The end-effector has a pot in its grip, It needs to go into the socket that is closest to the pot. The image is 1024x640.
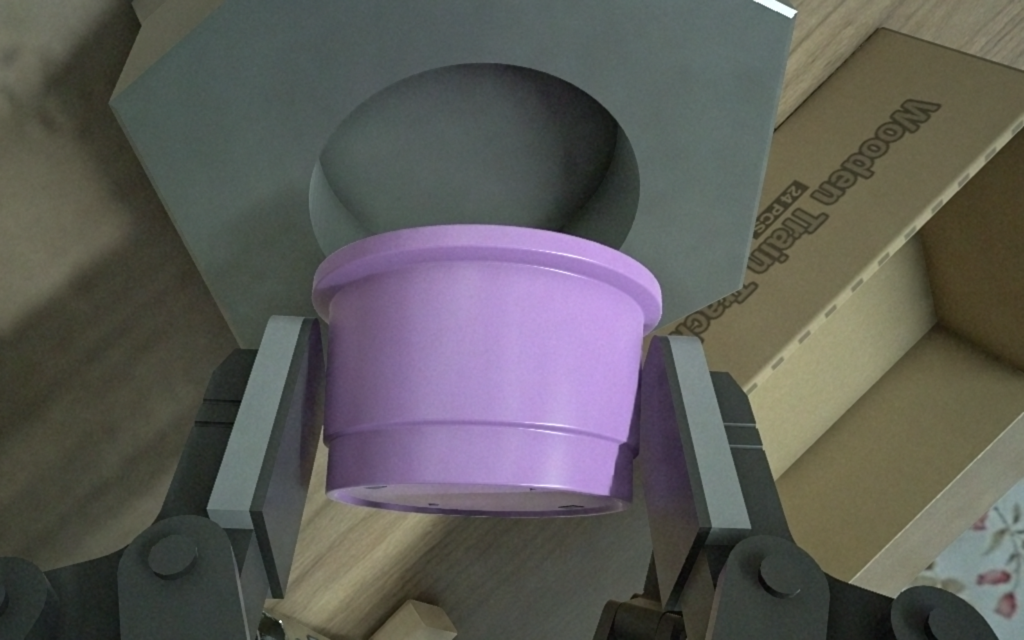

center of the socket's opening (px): [477, 213]
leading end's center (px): [488, 299]
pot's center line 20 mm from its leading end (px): [483, 414]
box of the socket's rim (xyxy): [309, 63, 640, 323]
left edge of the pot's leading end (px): [319, 295]
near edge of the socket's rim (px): [459, 63]
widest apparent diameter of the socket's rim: 332 px
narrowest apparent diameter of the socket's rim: 258 px
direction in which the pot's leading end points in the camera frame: [0.03, -0.94, 0.33]
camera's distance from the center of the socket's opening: 14.4 cm
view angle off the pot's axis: 69°
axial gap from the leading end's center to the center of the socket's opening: 18.7 mm
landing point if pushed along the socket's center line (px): [479, 227]
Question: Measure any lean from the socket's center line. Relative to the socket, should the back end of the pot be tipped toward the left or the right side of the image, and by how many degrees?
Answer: Toward the right side, 9 degrees
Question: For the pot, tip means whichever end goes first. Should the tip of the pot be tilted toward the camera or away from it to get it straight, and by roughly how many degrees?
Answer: Away from the camera, 23°
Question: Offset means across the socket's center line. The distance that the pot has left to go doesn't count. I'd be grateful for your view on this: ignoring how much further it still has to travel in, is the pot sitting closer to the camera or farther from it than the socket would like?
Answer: farther
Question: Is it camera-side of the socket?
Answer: No.
